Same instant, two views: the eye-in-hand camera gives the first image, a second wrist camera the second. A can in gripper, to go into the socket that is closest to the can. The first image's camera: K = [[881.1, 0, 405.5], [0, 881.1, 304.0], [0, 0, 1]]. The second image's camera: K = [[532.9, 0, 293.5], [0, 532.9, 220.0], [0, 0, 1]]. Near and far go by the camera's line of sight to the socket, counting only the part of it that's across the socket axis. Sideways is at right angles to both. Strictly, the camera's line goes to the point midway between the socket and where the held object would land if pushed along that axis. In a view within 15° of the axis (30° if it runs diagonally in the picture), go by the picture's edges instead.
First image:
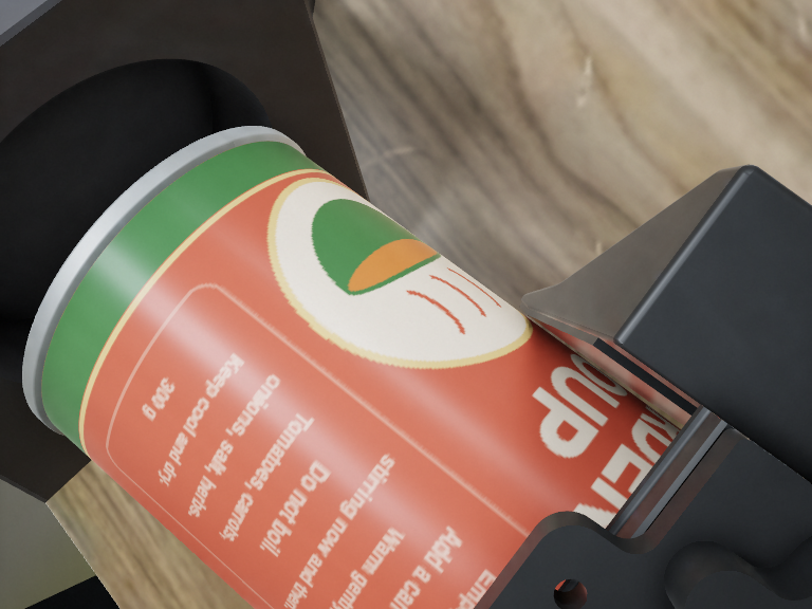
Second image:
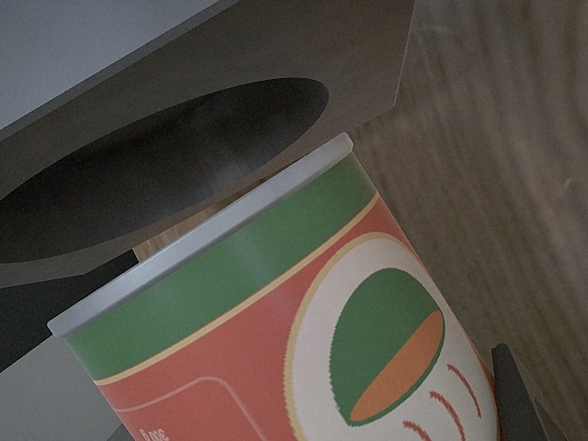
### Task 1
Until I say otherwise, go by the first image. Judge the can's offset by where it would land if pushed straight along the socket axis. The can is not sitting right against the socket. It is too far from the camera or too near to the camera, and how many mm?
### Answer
Too far from the camera, by 7.8 mm.
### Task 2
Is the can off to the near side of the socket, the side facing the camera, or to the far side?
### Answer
far
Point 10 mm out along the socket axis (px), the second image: [190, 227]
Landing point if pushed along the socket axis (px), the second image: [183, 183]
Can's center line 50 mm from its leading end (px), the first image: [385, 452]
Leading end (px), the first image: [177, 282]
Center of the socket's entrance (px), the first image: [131, 234]
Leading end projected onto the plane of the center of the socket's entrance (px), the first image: [149, 256]
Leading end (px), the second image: [202, 222]
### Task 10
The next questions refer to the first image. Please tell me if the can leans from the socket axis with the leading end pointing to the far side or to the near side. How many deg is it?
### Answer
Near side, 10°
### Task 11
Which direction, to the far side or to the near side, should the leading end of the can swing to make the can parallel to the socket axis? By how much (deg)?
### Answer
Far side, 10°
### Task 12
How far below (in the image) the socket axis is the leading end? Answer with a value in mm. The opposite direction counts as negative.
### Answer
0.6
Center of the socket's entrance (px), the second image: [167, 180]
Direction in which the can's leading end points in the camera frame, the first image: [-0.77, -0.58, 0.25]
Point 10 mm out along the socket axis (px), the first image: [163, 264]
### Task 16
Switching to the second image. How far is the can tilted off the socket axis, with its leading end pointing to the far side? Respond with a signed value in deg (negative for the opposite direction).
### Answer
-8
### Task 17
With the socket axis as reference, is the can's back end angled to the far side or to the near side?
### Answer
Far side
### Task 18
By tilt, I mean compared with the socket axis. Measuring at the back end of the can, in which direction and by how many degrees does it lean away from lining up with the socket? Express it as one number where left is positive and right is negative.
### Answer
-7°
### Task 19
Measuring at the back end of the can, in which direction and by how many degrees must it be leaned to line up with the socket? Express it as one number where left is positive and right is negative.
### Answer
+7°
